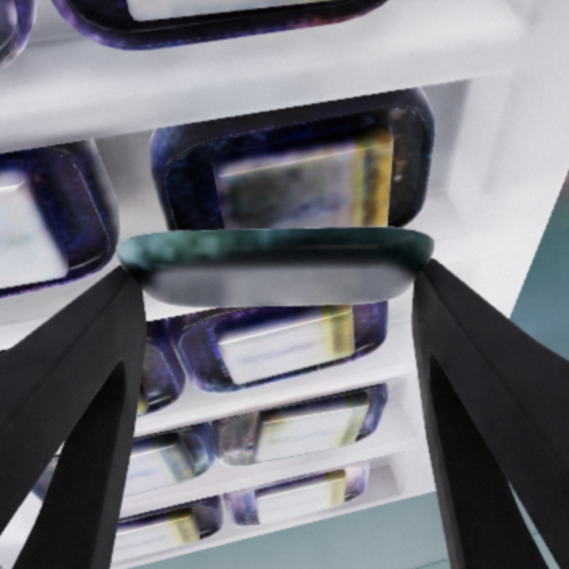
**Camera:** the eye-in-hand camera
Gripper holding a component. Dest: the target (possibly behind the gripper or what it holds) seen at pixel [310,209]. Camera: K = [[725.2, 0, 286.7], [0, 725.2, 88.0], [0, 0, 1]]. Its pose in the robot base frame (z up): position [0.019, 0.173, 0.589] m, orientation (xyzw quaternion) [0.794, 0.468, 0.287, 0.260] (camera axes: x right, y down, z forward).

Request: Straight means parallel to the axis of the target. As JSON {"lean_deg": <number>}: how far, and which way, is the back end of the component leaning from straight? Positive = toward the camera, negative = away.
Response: {"lean_deg": -18}
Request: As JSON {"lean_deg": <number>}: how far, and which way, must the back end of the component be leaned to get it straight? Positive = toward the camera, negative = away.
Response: {"lean_deg": 18}
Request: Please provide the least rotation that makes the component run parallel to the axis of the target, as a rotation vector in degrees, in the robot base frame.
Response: [-18, -13, 0]
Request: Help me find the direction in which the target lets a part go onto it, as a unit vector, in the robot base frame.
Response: [0.00, 0.00, -1.00]
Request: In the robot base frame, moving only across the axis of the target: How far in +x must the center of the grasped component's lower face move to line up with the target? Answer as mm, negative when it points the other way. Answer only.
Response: 3.9
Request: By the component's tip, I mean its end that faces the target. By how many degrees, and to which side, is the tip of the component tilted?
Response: 13° to the right
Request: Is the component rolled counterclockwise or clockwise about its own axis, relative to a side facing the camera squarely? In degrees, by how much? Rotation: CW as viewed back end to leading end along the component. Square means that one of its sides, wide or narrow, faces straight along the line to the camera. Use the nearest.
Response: Counterclockwise, 1°
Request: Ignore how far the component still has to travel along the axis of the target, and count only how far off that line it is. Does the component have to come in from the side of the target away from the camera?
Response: No
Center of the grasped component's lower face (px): (277, 262)
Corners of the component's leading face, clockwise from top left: (100, 231), (447, 224), (407, 284), (151, 290)
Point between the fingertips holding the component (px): (277, 292)
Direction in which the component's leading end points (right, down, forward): [-0.02, -0.89, 0.45]
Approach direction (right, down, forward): [-0.21, -0.68, 0.70]
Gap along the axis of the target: 9.4 mm
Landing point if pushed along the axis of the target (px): (265, 214)
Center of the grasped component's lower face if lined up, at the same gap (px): (324, 256)
